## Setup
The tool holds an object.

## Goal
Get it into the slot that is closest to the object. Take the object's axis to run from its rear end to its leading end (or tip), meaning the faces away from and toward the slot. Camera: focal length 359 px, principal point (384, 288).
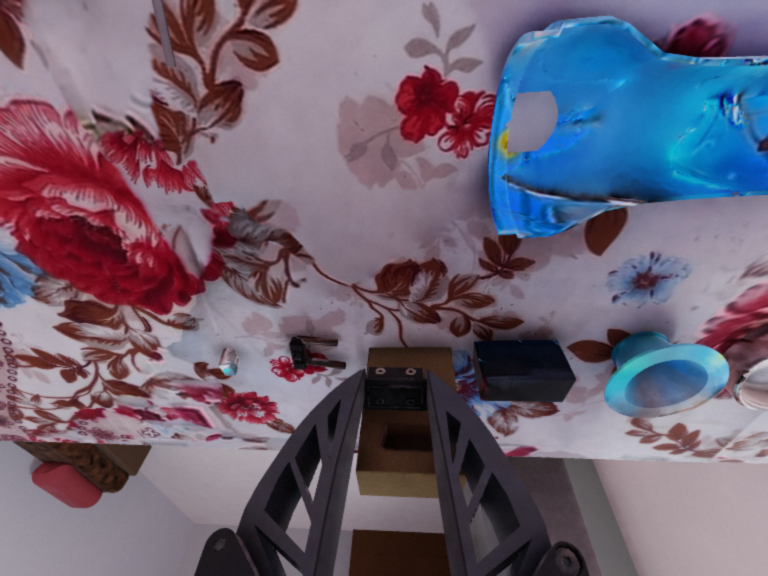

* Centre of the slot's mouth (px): (411, 437)
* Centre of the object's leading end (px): (395, 402)
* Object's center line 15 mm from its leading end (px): (395, 373)
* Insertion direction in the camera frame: [0.04, 0.77, 0.64]
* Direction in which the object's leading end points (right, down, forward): [0.02, 0.91, 0.42]
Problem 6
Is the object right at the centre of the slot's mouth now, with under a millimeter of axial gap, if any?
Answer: No
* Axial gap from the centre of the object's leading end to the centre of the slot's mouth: 20.3 mm
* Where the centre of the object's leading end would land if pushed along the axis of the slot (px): (396, 428)
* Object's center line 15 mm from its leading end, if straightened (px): (395, 380)
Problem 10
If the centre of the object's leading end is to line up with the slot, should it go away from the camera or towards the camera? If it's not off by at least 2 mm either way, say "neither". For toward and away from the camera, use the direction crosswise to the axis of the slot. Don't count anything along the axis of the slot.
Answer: Towards
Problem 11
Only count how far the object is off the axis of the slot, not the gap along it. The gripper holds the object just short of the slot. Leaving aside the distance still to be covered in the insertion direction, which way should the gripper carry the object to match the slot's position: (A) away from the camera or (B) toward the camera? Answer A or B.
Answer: B
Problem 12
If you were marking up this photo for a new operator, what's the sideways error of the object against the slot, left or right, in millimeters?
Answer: Left, 6.8 mm
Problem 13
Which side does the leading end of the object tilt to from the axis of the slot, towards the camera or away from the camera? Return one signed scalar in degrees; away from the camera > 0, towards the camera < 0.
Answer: -15.2
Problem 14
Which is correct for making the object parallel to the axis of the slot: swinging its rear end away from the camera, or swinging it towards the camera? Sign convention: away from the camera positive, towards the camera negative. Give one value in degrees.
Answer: -15.2
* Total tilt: 15.2°
